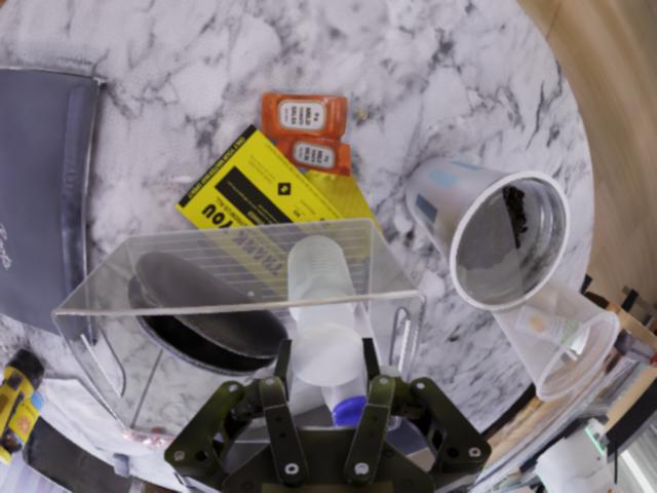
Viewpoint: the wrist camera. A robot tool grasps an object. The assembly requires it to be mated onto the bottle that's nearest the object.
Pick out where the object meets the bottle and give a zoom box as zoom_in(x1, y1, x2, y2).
zoom_in(280, 270, 400, 390)
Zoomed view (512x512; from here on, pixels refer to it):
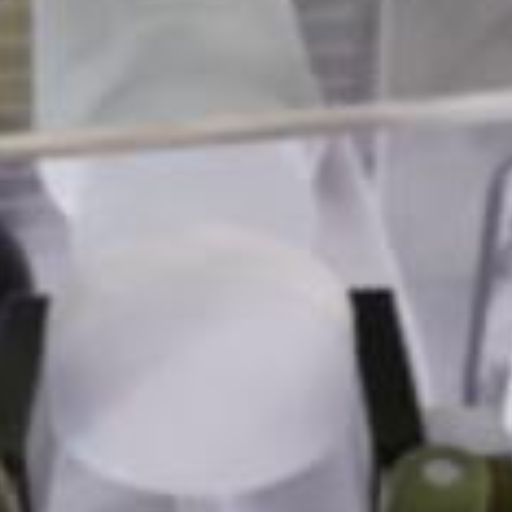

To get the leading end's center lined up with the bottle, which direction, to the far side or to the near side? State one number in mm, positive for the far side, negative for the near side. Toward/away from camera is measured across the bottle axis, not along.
0.0

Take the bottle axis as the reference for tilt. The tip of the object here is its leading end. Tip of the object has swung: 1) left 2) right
2
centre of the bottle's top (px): [195, 234]
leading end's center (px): [200, 343]
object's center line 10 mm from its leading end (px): [201, 391]
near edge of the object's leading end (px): [180, 222]
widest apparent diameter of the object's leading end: 314 px
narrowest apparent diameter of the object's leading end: 224 px
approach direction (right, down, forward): [-0.11, -0.43, 0.90]
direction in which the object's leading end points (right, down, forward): [-0.02, -0.42, 0.91]
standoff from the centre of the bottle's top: 25.2 mm
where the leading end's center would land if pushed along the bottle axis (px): [183, 236]
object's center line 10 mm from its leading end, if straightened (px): [207, 391]
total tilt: 5 degrees
